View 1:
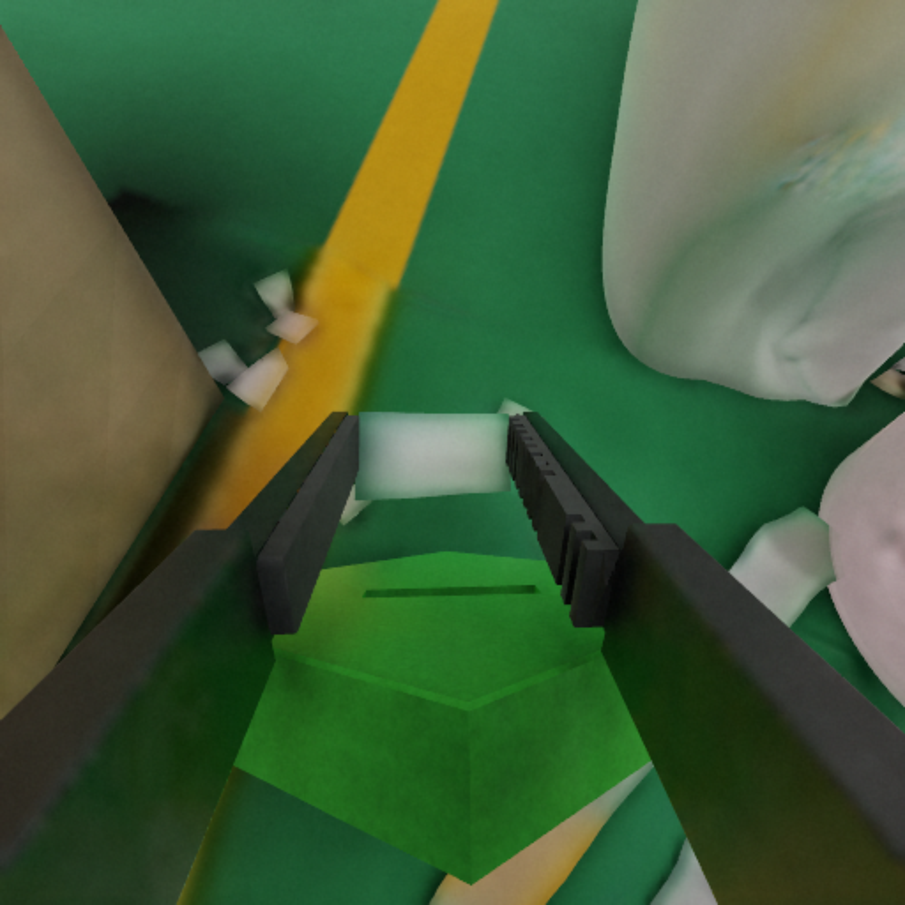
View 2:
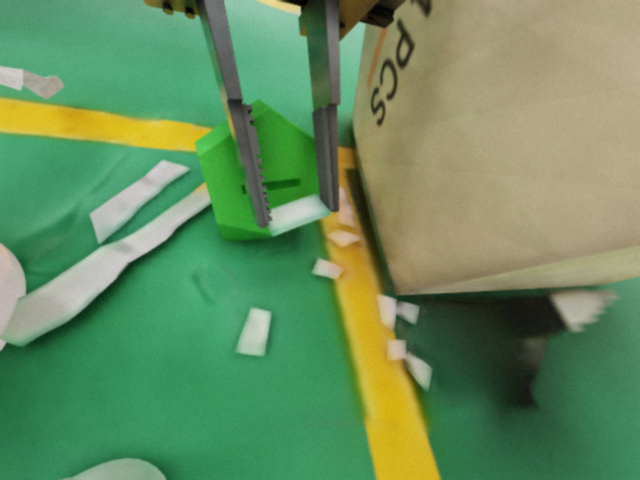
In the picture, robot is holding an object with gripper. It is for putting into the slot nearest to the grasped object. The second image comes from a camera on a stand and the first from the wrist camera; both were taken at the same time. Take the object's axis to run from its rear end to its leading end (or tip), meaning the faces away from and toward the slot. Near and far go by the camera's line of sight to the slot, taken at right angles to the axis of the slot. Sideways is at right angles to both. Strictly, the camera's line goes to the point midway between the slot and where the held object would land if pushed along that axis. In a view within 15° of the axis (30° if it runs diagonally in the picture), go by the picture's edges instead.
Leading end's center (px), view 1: (434, 497)
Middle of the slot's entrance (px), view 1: (451, 591)
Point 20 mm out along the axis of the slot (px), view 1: (450, 506)
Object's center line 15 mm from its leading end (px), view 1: (433, 436)
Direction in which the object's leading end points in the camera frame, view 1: [0.02, 1.00, -0.06]
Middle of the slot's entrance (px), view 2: (273, 185)
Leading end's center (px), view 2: (290, 203)
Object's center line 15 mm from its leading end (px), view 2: (299, 217)
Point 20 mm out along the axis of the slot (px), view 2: (283, 200)
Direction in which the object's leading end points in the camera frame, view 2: [-0.47, -0.65, 0.60]
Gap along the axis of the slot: 21.9 mm
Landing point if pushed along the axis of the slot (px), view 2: (278, 187)
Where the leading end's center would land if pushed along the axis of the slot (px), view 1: (436, 589)
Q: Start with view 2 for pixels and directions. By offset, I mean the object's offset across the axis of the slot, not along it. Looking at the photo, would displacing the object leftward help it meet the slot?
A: Yes
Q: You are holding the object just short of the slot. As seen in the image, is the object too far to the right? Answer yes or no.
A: Yes
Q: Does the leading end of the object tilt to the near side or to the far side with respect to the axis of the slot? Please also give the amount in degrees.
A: 1 degree to the near side
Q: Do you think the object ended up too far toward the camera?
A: No
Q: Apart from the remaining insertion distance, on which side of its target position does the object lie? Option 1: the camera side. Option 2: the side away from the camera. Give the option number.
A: 2
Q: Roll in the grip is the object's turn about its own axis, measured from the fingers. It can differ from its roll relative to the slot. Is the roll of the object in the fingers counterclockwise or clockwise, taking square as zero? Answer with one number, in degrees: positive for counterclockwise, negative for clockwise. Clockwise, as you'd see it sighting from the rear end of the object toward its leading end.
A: 9
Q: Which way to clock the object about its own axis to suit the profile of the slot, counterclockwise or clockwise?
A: Clockwise
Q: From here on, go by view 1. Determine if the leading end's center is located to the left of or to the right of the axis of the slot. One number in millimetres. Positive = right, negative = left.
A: -3.8
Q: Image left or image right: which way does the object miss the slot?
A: Image left
